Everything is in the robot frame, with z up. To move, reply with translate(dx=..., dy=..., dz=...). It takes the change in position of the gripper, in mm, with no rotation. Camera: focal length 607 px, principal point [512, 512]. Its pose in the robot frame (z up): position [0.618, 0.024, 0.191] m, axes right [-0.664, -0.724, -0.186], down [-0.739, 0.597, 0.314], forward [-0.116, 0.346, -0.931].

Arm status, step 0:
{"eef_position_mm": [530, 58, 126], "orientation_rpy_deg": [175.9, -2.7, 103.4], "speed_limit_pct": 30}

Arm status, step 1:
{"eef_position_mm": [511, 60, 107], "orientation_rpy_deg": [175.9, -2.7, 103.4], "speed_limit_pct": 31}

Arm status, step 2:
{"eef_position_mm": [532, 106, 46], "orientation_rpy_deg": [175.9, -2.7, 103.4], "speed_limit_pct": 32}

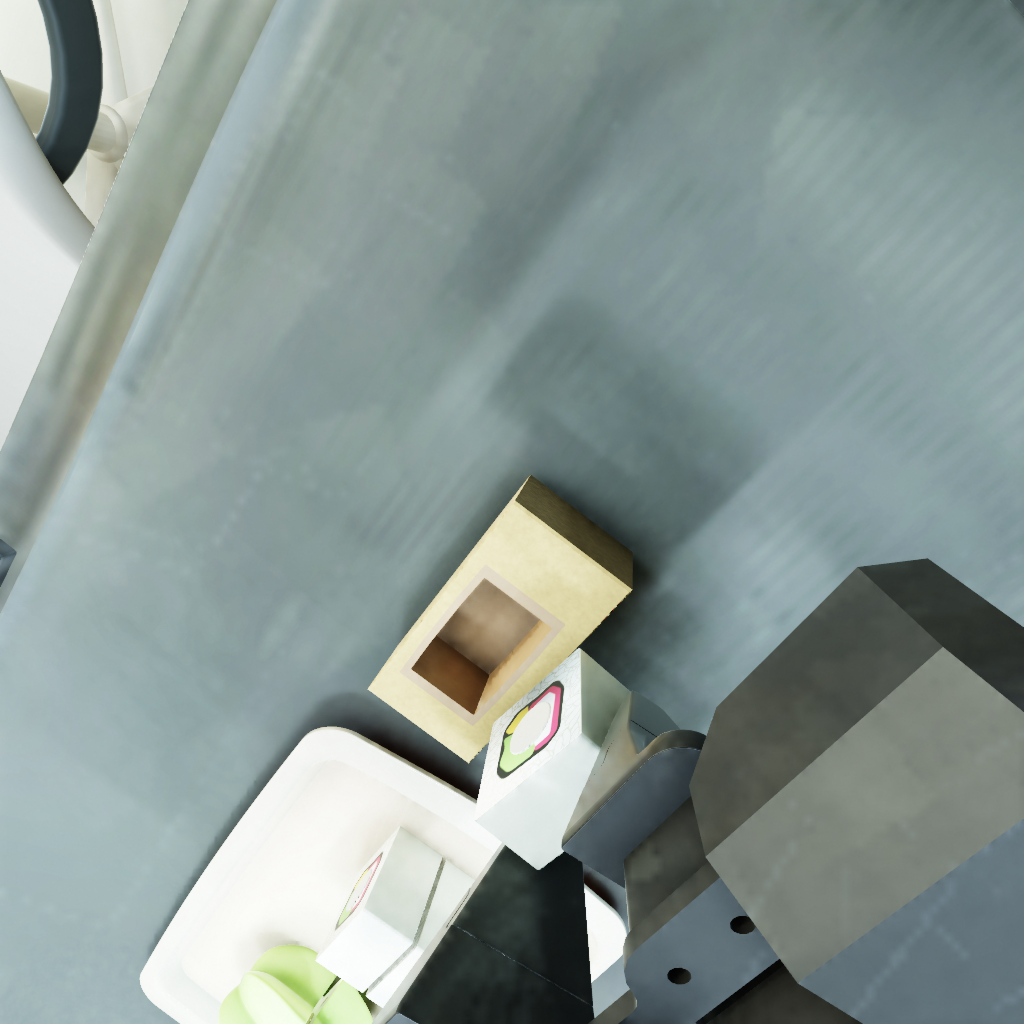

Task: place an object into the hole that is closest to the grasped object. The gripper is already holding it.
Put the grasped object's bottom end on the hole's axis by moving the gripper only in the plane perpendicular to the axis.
translate(dx=28, dy=9, dz=0)
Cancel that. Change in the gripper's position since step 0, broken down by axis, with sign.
[2, 48, -80]
